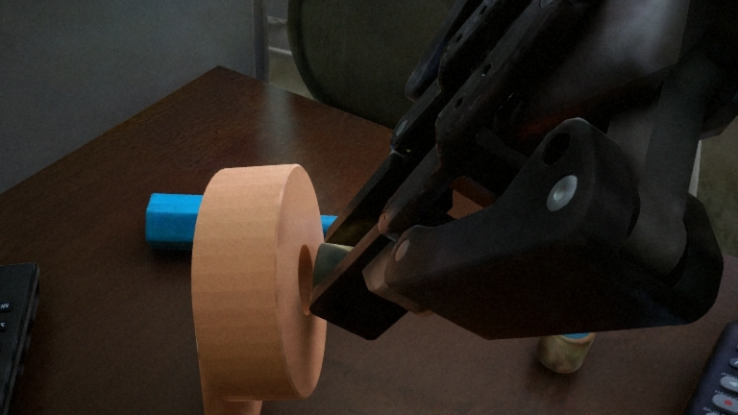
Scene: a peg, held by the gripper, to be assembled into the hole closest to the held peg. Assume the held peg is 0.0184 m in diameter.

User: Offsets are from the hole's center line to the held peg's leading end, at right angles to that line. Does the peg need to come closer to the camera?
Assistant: Yes.

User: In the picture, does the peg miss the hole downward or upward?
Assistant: It misses upward in the picture.

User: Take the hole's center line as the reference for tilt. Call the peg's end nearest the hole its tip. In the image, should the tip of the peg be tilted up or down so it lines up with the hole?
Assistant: down

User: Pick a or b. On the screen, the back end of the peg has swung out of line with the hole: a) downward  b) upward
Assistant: a

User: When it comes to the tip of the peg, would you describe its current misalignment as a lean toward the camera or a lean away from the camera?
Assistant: Toward
